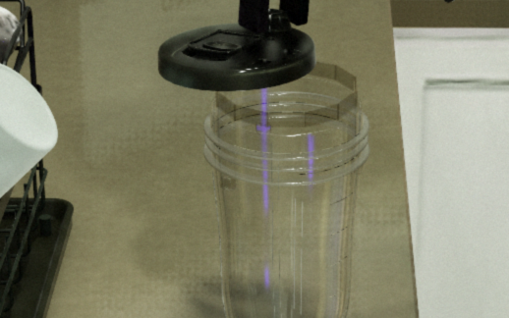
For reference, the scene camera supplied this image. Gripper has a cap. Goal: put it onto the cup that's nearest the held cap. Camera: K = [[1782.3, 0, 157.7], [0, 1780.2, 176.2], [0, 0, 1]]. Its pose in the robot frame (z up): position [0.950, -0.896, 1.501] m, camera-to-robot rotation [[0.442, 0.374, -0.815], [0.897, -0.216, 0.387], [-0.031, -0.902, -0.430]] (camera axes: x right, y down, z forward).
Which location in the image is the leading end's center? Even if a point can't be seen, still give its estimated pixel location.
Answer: (237, 65)
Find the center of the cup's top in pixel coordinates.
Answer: (286, 84)
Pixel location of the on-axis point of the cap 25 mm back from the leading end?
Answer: (235, 27)
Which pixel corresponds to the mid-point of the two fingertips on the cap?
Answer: (272, 24)
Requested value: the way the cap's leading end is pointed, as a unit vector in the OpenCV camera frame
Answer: [0.06, 0.93, 0.37]
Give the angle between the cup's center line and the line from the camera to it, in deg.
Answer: 67.4°
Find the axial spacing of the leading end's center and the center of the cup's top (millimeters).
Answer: 10 mm
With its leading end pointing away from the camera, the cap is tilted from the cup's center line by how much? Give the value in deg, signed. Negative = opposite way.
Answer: -3.5
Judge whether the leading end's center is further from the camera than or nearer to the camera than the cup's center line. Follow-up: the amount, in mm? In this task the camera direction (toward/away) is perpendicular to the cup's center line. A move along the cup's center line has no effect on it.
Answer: further, 7 mm
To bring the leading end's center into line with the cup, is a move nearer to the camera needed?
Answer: yes
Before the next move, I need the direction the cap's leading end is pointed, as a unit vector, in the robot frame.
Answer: [0.07, 0.00, -1.00]
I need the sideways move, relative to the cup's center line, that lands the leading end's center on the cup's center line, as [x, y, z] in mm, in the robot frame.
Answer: [20.8, 23.1, 0.0]
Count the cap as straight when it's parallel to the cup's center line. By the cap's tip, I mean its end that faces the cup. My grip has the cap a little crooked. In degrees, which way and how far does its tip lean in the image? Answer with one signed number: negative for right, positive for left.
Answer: -2.0°
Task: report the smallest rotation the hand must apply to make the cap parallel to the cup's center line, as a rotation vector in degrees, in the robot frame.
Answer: [0, 4, 0]
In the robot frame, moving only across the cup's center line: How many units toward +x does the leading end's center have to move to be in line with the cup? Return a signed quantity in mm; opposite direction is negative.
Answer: 21
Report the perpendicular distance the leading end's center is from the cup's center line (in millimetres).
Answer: 31 mm
